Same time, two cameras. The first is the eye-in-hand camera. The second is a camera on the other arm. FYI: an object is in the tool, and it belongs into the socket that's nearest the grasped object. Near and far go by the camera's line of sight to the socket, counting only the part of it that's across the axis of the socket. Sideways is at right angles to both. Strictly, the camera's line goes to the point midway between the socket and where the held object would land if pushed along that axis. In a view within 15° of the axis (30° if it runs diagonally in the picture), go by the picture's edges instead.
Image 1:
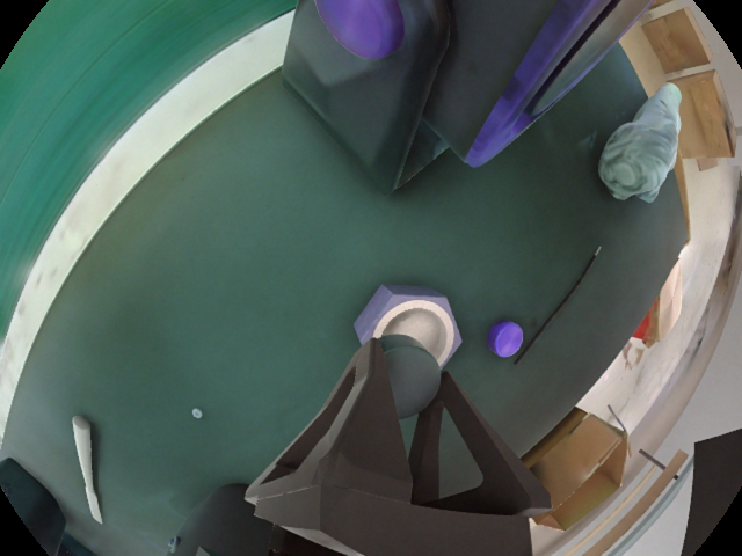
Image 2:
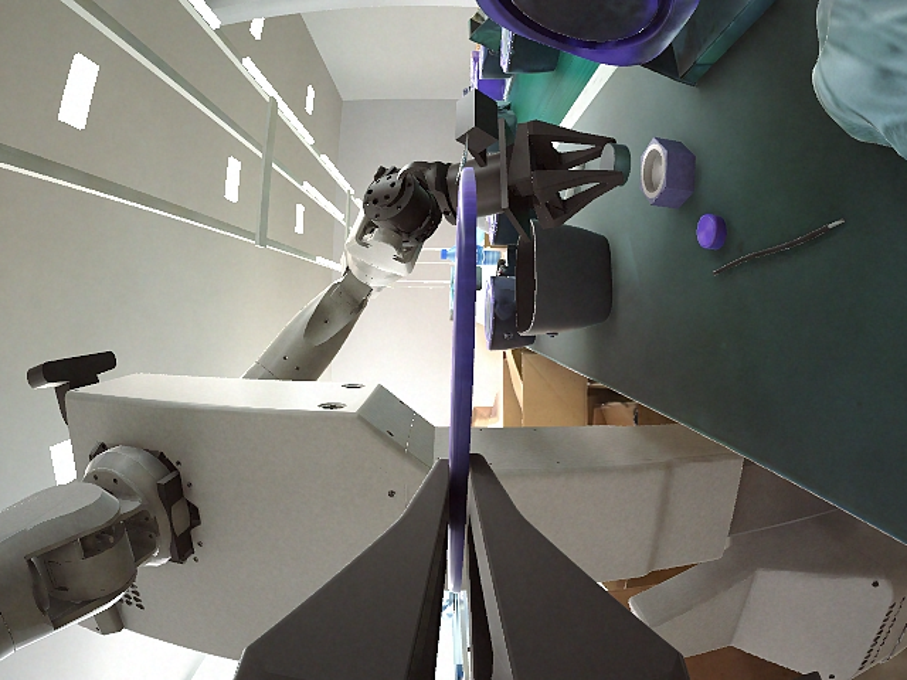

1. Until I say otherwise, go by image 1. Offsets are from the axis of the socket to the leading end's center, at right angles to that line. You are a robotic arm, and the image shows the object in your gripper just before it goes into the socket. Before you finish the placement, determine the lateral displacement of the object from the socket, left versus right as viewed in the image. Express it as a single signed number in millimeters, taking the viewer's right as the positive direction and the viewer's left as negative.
-18.4 mm
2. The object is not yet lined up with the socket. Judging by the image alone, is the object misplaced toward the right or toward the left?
Toward the left
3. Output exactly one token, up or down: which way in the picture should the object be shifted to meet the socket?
up
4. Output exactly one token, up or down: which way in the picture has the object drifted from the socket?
down
